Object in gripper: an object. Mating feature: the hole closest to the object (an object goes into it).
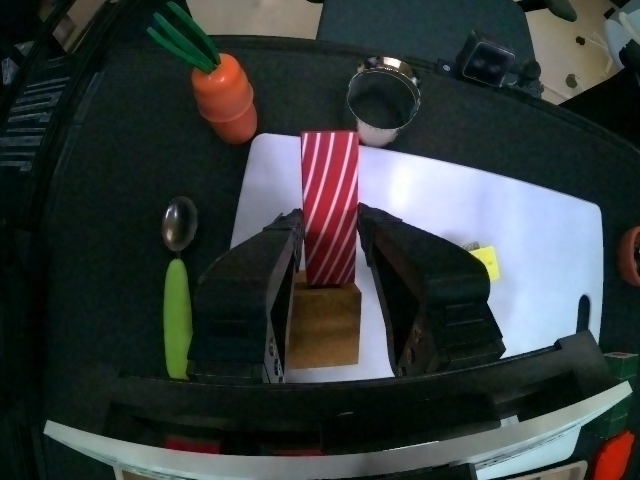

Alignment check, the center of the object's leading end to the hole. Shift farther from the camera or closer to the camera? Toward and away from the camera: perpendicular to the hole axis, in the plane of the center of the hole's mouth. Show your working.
Leading end at [329, 279], hole at [316, 285]
Gap along the axis ≈ 4.8 mm
Pushed straight in, it lands at [329, 288]
Its miss has a component of 3.3 px closer to the camera
Scale that way ≈ 0.66 px/mm
Offset = 3.3 / 0.66 = 5.0 mm
Final answer: farther

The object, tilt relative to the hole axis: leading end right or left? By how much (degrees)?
0°

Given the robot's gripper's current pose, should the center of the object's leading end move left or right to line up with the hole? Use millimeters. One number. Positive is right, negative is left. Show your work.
Leading end at [329, 279], hole at [316, 285]
Gap along the axis ≈ 4.8 mm
Pushed straight in, it lands at [329, 288]
Its miss has a component of 13.6 px right
Scale that way ≈ 1.85 px/mm
Offset = 13.6 / 1.85 = 7.4 mm
Final answer: -7.4

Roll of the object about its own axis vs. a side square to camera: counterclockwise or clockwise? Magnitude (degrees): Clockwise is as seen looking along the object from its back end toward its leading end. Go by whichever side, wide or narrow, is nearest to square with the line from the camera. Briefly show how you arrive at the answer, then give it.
Across its leading end, its midline runs from [306, 281] to [352, 278]
Square to the camera, that would run from [306, 279] to [353, 279]
So it's rolled about 8° counterclockwise
Final answer: counterclockwise, 8°

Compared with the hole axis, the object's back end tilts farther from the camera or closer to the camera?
closer

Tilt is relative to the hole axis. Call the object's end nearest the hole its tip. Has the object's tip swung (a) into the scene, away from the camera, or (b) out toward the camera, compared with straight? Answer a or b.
a

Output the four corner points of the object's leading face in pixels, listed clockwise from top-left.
[305, 276], [350, 273], [354, 283], [306, 286]

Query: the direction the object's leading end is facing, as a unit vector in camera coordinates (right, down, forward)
[0.01, 0.90, 0.43]

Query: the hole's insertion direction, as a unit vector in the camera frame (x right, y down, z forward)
[0.01, 0.98, 0.21]

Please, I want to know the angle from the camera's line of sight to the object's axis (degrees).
57°
